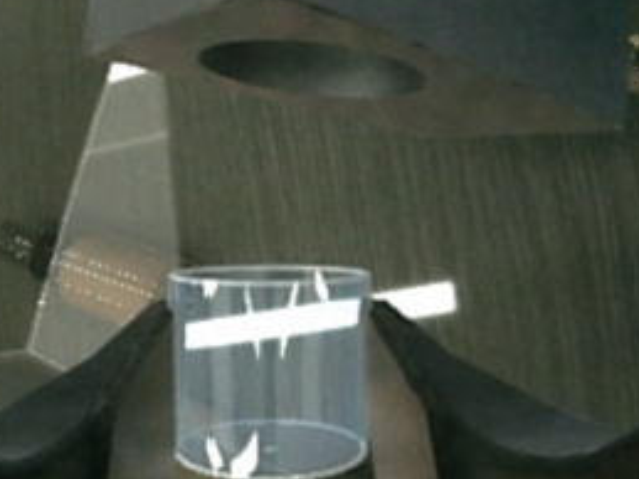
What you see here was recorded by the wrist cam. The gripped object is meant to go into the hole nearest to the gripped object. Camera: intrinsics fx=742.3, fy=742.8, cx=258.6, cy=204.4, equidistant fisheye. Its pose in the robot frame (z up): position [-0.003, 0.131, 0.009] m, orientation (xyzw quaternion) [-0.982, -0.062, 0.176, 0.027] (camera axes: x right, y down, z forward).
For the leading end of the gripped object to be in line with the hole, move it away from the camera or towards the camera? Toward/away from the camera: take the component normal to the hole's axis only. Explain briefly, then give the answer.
Leading end at (269, 272), hole at (312, 72)
Gap along the axis ≈ 36.8 mm
Pushed straight in, it lands at (290, 82)
Its miss has a component of 11.9 px away from the camera
Scale that way ≈ 1.14 px/mm
Offset = 11.9 / 1.14 = 10.4 mm
=> Towards
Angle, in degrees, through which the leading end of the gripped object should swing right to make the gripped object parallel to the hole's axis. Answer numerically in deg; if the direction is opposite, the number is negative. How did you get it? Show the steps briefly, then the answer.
Leading end at (269, 272)
30 mm back along its center line: (269, 425)
If it were straight, that would be at (251, 425)
The difference has a component of 18.0 px right
At about 5.15 px/mm, that's 18.0 / 5.15 = 3.5 mm
Its back end leans asin(3.5 / 30) = 7° that way, so its leading end points left
=> 7
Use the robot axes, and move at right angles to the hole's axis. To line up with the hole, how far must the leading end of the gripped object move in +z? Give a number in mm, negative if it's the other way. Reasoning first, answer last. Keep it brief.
Move right ≈ 3.8 mm, along [0.95, 0.02, -0.31]
Move away from the camera ≈ -10.4 mm, along [-0.31, -0.01, -0.95]
z: 3.8 × -0.31 + -10.4 × -0.95 = 8.7 mm
=> 8.7
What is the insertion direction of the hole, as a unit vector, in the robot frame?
[-0.02, 1.00, 0.00]
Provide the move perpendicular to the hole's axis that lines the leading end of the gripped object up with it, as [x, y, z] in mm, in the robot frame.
[6.9, 0.1, 8.7]
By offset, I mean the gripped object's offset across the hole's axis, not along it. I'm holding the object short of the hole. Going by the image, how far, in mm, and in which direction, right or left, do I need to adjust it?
3.8 mm, right
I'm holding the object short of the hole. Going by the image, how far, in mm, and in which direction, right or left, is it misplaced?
3.8 mm, left
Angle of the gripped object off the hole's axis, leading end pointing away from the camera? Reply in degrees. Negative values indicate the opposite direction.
-2
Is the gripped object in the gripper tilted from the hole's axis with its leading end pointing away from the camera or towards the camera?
Towards
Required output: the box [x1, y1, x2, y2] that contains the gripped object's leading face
[168, 265, 370, 281]
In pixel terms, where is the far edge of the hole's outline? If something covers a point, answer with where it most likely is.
(308, 94)
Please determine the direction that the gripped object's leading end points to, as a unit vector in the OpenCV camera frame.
[0.00, -1.00, 0.01]
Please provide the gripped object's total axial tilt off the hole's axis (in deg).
7°
